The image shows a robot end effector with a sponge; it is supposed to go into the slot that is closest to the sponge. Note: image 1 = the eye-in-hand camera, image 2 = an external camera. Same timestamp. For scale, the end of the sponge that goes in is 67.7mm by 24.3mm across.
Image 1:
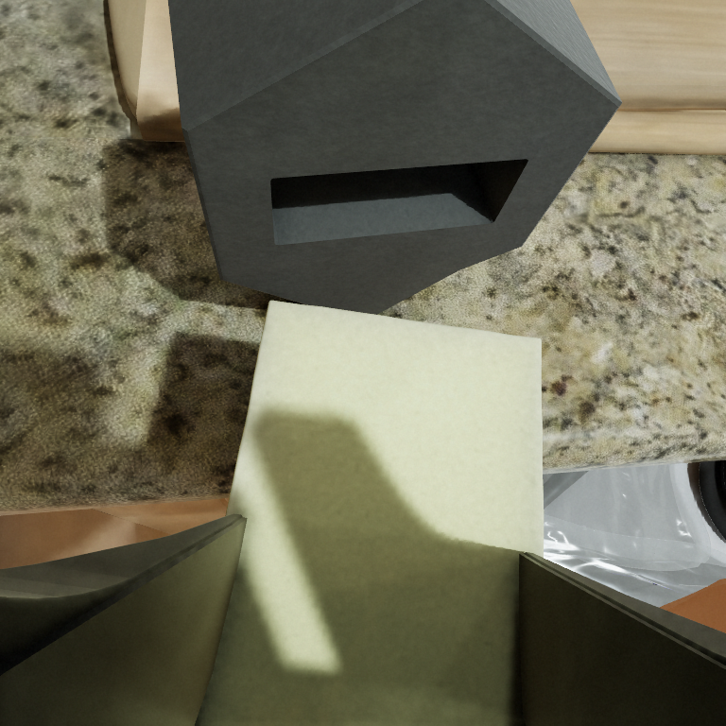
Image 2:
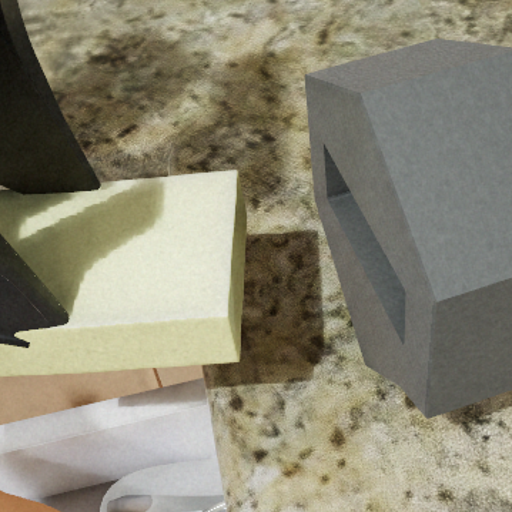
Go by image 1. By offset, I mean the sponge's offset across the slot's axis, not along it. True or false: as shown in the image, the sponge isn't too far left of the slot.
False

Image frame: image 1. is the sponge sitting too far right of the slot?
no

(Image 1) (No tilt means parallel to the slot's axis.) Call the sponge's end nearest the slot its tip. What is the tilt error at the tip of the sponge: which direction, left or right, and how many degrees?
Right, 18°

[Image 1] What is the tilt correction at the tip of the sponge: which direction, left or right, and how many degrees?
Left, 18°

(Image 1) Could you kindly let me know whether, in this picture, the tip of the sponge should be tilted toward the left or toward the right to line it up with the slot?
The tip should be tilted toward the left.

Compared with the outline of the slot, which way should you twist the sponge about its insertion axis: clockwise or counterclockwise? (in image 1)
Twist it clockwise.

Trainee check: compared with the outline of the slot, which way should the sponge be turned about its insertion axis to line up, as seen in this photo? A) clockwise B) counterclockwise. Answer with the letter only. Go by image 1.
A

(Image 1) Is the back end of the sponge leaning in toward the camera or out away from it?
toward
